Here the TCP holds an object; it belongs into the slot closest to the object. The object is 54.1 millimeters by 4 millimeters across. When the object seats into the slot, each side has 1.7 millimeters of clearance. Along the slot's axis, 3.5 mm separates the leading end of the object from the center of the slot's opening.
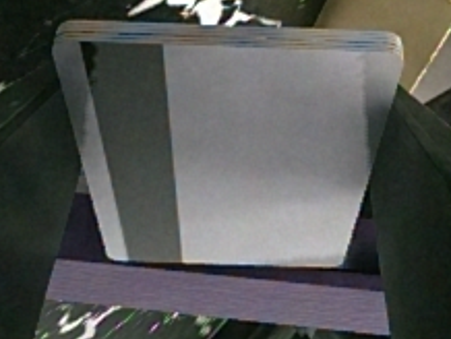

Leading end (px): (226, 255)
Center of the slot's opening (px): (280, 249)
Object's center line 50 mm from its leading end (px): (227, 150)
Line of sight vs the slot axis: 16°
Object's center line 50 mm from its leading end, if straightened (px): (204, 173)
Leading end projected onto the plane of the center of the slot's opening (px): (227, 259)

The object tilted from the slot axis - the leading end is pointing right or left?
Left

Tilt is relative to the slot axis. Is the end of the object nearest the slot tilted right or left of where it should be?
left

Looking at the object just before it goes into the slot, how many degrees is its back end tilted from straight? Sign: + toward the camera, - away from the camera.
-4°

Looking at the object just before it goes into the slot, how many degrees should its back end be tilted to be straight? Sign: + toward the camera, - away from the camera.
+4°

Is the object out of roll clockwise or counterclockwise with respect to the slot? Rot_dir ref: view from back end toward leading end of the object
Counterclockwise

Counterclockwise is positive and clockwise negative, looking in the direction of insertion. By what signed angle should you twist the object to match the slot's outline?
-5°
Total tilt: 7°
